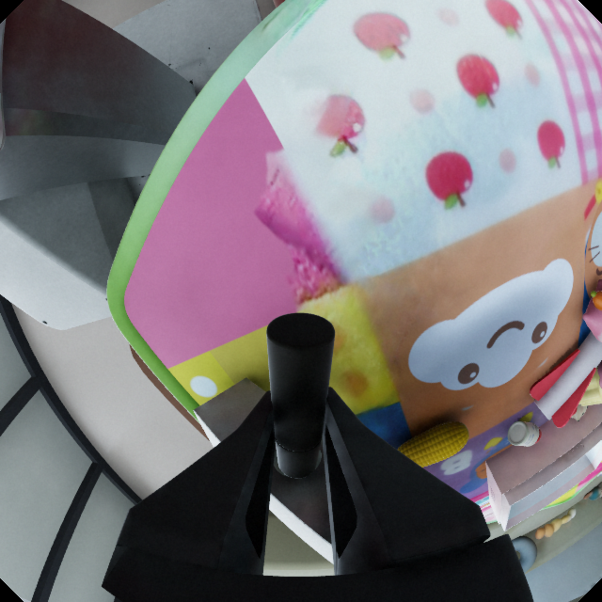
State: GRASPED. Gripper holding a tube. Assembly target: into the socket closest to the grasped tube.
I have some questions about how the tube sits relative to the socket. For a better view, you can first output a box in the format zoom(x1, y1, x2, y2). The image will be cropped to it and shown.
zoom(190, 320, 380, 510)
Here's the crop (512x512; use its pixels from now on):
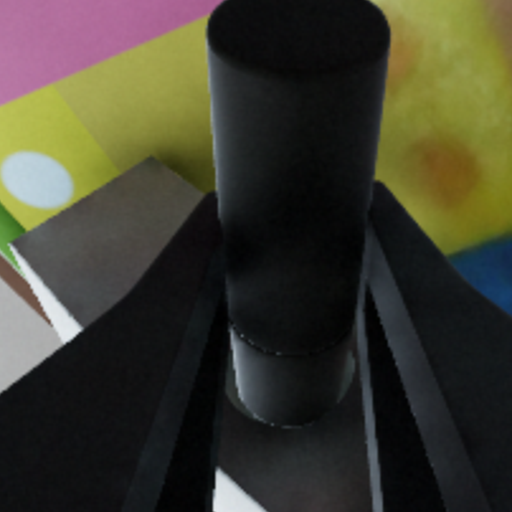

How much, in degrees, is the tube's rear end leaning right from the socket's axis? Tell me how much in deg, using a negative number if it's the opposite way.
9

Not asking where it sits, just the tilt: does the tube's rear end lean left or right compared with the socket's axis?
Right

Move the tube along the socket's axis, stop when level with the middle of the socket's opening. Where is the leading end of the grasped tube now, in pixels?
(291, 392)

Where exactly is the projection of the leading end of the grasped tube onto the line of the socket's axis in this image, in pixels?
(285, 362)

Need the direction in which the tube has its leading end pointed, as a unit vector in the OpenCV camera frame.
[-0.02, 0.90, 0.43]

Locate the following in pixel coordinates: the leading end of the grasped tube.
(289, 385)

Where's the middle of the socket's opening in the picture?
(287, 369)

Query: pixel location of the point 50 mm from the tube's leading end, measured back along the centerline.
(294, 184)

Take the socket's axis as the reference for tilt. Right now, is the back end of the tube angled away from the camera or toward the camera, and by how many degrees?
Toward the camera, 2 degrees

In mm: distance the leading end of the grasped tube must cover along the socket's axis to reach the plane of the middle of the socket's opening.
2.3 mm

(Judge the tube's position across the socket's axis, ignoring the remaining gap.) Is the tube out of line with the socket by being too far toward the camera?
Yes

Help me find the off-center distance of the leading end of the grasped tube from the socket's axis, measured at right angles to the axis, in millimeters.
5.2 mm
